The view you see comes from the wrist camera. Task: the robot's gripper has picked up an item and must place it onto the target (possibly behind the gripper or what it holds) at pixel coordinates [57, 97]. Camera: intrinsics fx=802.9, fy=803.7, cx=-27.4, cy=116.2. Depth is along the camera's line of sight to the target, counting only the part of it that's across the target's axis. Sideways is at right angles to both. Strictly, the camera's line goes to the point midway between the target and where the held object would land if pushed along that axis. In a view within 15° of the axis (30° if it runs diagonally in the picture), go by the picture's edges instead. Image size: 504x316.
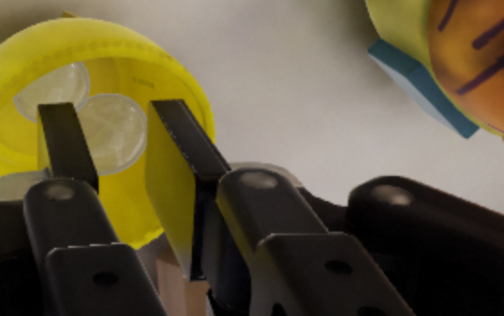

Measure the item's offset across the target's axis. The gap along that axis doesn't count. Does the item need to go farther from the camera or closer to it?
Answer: Farther from the camera, by 2.5 mm.

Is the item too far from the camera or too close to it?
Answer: Too close to the camera, by 2.5 mm.

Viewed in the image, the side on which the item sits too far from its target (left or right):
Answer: Right

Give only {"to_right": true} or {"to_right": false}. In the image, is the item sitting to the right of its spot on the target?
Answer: {"to_right": true}

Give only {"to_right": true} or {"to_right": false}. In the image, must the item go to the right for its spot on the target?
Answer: {"to_right": false}

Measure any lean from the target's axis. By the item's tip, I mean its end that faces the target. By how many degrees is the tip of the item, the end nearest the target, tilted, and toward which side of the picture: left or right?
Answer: 10° to the right

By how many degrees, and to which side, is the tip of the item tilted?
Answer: 10° to the right

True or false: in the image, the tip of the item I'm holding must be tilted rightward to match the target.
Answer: False
